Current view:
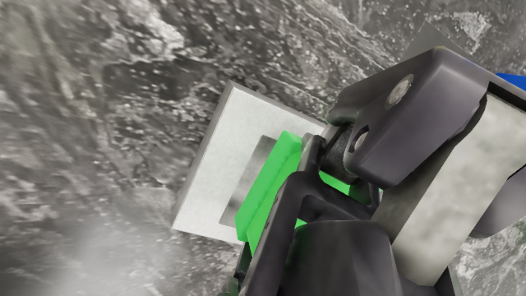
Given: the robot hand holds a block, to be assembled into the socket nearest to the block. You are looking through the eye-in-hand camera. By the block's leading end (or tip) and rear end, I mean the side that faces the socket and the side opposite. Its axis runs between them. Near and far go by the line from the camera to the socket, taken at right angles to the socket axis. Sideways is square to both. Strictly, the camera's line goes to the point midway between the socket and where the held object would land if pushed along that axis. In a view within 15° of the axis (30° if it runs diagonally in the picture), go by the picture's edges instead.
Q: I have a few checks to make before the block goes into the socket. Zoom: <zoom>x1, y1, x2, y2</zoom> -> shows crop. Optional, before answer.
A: <zoom>210, 60, 420, 270</zoom>
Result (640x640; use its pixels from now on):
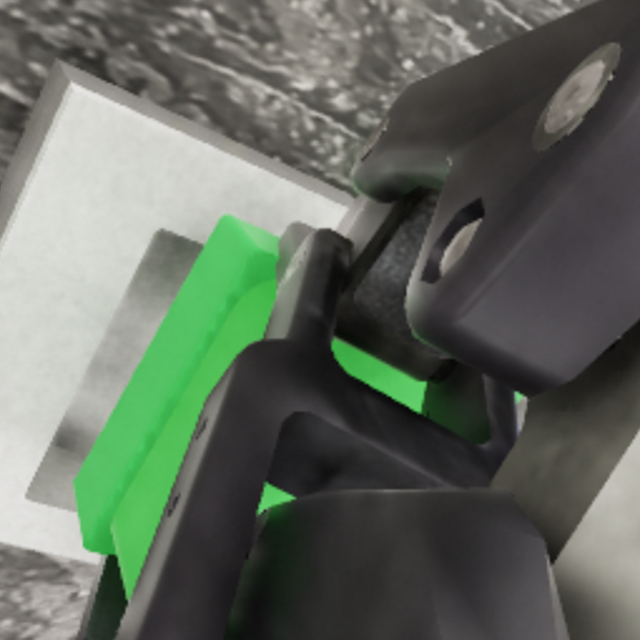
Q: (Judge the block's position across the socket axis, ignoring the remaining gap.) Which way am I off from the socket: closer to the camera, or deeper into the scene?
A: Closer to the camera.
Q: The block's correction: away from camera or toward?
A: Away from the camera.
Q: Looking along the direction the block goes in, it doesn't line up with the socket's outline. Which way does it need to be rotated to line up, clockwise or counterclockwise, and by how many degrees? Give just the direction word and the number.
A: counterclockwise 2
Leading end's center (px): [212, 381]
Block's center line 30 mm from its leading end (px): [261, 476]
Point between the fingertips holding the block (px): [248, 404]
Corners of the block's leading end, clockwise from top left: [223, 210], [358, 273], [202, 524], [69, 486]
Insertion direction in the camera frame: [-0.21, -0.38, 0.90]
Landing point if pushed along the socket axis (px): [202, 363]
